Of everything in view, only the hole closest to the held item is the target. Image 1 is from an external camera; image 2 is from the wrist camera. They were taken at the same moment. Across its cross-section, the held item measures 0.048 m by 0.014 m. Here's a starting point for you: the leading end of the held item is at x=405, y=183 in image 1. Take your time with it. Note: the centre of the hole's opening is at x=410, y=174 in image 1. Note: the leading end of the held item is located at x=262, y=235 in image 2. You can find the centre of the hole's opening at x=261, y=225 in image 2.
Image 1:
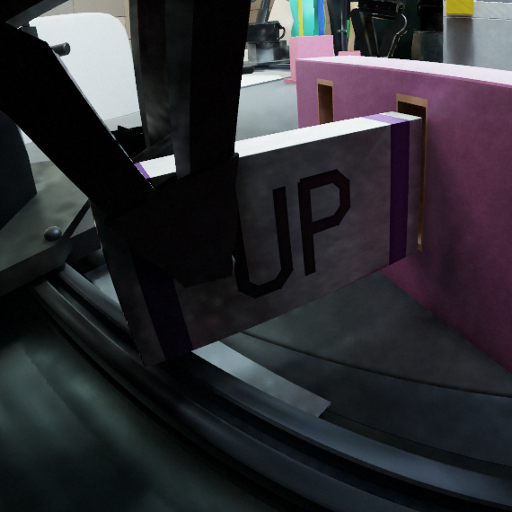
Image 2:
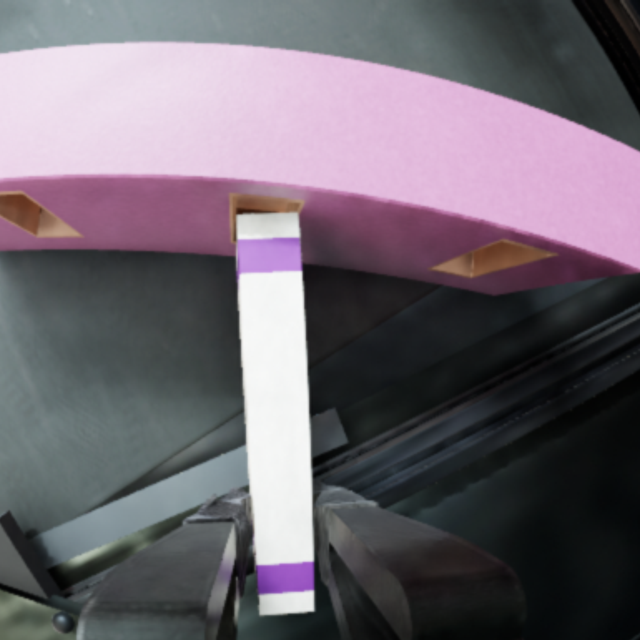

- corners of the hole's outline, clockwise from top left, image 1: x=397, y=100, x=425, y=107, x=420, y=245, x=396, y=229
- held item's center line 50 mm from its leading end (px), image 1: x=276, y=227
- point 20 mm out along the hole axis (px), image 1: x=360, y=186
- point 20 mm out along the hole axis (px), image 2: x=254, y=298
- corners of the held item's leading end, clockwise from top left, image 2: x=235, y=214, x=298, y=212, x=280, y=251, x=235, y=253
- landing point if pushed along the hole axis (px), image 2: x=262, y=227
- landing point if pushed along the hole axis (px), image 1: x=410, y=182

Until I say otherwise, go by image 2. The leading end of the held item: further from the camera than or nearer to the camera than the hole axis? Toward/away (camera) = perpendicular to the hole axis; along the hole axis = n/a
further

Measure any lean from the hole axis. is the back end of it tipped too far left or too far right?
right

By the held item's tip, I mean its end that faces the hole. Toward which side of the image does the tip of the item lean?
Left

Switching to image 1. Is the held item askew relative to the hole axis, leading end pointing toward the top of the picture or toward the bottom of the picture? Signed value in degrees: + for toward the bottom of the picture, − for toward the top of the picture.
-3

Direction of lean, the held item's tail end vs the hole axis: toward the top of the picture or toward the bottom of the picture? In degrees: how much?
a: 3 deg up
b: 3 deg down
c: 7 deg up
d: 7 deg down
b

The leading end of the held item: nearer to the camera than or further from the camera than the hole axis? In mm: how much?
further, 0.7 mm

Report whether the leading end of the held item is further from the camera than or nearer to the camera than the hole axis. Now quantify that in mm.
further, 0.7 mm
